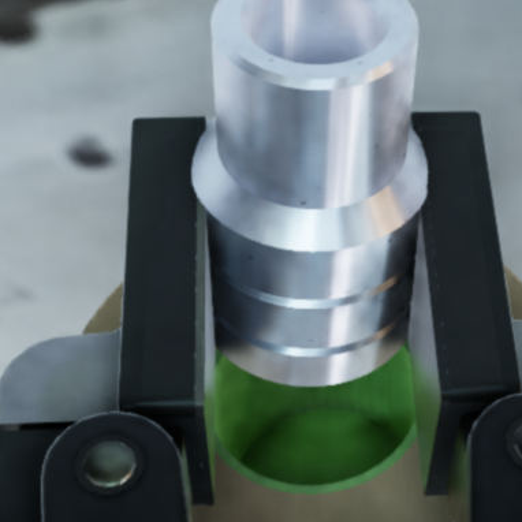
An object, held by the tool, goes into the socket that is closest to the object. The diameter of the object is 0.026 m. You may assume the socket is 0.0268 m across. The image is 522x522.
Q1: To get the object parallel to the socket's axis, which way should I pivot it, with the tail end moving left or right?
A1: Left
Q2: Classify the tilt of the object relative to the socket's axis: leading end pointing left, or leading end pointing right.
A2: Left
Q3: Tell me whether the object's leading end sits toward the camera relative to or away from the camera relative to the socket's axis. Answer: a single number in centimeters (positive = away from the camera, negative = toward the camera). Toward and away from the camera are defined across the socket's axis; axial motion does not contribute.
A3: 0.43
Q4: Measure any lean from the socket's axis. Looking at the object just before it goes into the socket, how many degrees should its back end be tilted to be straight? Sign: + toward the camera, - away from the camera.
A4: +3.2°
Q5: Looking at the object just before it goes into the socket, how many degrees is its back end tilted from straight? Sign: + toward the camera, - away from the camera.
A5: -3.2°
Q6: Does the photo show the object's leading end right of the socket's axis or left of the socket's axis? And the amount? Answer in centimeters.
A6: 0.05 cm right
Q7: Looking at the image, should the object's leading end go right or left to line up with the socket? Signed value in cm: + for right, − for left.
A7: -0.05
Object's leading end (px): [308, 304]
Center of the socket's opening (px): [314, 391]
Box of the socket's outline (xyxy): [208, 307, 420, 485]
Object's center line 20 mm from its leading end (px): [311, 185]
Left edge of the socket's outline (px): [208, 404]
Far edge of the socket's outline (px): [304, 308]
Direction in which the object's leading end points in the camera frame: [-0.06, 0.66, 0.75]
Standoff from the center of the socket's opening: 1.26 cm
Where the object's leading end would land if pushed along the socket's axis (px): [315, 363]
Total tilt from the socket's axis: 5.9 deg
